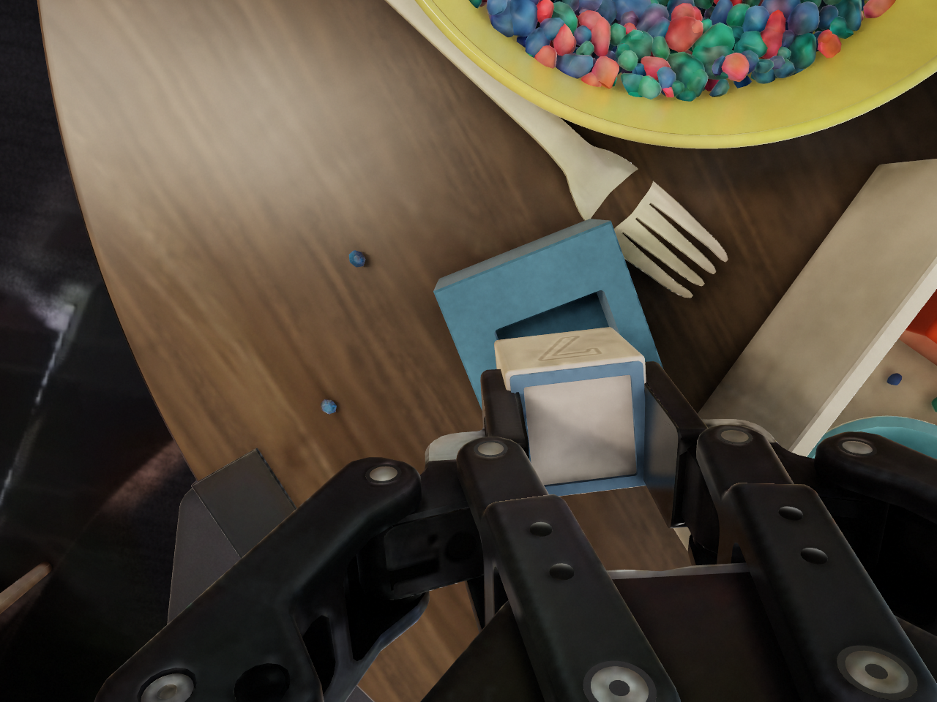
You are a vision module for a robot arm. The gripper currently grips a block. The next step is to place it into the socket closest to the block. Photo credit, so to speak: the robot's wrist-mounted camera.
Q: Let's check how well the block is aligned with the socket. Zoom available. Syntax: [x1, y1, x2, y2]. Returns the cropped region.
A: [370, 240, 660, 530]
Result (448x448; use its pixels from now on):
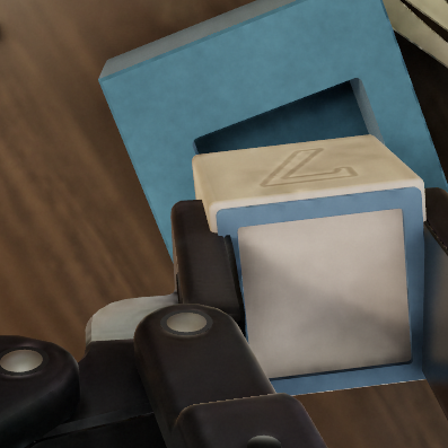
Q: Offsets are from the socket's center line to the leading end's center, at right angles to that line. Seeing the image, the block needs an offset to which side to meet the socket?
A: The right
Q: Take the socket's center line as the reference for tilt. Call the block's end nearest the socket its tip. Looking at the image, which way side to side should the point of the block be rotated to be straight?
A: Right
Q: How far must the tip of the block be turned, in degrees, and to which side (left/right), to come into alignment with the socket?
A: 3 degrees, right
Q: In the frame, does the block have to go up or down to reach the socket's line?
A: It has to go up in the frame.
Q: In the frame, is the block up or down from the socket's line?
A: It's down from the line in the frame.
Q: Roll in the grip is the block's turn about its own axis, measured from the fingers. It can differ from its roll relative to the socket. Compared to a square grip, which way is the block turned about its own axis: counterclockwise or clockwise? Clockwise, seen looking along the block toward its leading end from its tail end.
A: counterclockwise
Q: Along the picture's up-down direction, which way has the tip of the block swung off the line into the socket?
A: Upward
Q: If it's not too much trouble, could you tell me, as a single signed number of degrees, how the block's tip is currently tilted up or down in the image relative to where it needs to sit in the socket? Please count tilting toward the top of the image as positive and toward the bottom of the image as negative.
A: +3°
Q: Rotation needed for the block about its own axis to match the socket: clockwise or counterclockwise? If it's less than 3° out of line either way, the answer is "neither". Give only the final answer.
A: counterclockwise
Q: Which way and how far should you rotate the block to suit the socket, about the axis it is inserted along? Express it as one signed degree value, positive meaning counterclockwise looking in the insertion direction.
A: +15°
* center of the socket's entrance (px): [305, 190]
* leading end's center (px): [290, 231]
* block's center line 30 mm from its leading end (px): [328, 295]
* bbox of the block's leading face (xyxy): [190, 131, 386, 329]
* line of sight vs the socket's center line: 14°
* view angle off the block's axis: 20°
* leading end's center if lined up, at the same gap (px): [327, 225]
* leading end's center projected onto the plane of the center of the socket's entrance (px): [273, 196]
